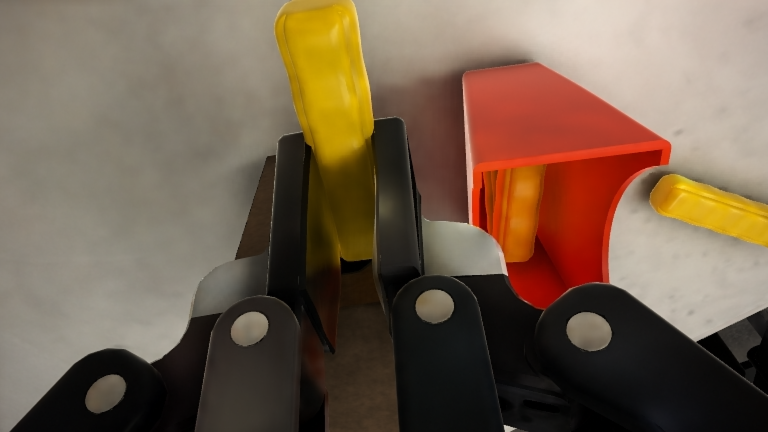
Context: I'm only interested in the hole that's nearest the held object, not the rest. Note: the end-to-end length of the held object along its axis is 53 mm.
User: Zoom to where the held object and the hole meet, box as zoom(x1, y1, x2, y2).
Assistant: zoom(170, 0, 530, 360)
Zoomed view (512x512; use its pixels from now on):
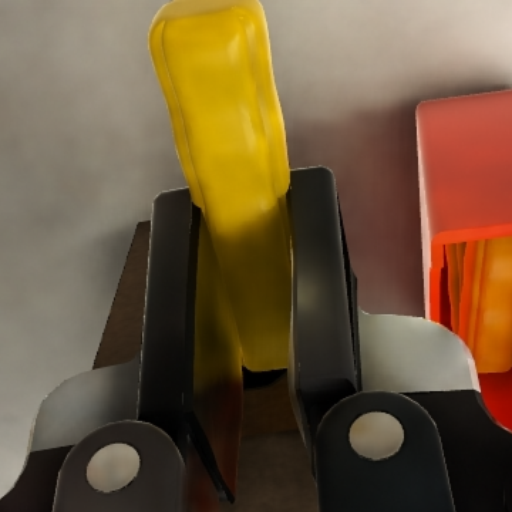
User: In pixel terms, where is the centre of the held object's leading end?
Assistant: (278,350)
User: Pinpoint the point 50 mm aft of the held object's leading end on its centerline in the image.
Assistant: (205,30)
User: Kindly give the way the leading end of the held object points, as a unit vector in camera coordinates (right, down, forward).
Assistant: [0.14, 0.76, 0.63]
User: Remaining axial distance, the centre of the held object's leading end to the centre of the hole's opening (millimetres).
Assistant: 5.0 mm
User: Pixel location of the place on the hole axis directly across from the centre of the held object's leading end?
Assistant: (239,339)
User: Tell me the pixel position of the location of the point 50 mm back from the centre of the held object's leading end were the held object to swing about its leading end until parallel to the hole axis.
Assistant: (202,19)
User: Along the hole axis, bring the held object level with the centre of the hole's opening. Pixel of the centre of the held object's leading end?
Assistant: (283,374)
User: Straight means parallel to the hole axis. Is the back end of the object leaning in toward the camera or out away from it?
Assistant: toward
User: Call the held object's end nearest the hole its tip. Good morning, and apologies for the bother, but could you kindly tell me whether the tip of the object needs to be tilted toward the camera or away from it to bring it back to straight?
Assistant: Toward
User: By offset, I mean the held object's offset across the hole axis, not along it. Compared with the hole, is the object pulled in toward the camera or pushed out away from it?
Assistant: Pulled in
